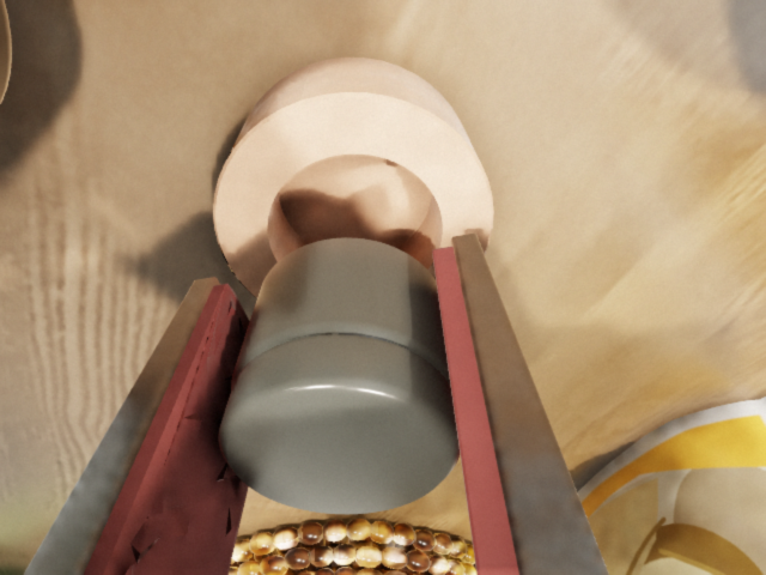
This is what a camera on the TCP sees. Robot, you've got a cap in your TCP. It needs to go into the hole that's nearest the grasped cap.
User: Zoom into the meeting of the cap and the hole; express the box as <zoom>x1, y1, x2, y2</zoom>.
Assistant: <zoom>120, 80, 570, 530</zoom>
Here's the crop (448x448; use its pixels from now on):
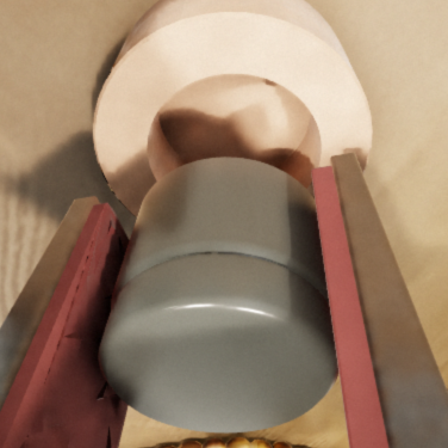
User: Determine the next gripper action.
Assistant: Tilt the cap's back end 3 degrees right, pivoting on its leading end. Shift the cap 4 mm toward the camera. Then guide it straight in.
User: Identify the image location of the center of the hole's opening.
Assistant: (235, 156)
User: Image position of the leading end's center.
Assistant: (231, 234)
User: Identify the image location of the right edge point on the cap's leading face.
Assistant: (322, 237)
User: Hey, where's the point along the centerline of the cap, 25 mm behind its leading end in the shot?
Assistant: (220, 368)
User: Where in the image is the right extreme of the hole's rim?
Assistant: (320, 156)
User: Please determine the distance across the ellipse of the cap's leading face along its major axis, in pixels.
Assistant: 185 px
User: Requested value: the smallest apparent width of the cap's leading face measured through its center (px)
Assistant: 136 px
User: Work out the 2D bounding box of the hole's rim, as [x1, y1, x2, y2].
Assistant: [147, 73, 321, 221]
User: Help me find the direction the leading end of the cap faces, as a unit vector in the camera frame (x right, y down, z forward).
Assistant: [0.00, -0.64, 0.77]
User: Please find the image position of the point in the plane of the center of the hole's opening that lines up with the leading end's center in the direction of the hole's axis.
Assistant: (231, 172)
